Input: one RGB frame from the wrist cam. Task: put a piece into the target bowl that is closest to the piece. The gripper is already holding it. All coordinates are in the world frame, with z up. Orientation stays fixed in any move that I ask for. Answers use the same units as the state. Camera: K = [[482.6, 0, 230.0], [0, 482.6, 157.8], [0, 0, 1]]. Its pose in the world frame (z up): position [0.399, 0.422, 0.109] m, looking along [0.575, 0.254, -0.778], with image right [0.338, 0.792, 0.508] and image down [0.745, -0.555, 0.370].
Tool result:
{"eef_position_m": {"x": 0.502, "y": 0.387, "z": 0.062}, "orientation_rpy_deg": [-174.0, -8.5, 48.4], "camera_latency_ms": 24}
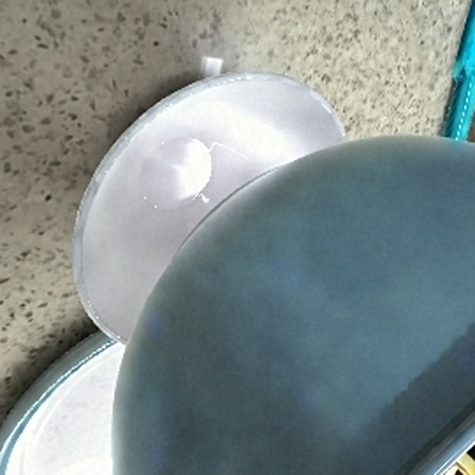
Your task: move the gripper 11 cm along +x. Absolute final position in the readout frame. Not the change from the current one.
{"x": 0.612, "y": 0.387, "z": 0.062}
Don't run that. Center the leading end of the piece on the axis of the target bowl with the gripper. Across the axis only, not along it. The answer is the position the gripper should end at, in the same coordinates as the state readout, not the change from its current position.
{"x": 0.507, "y": 0.387, "z": 0.062}
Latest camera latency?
24 ms
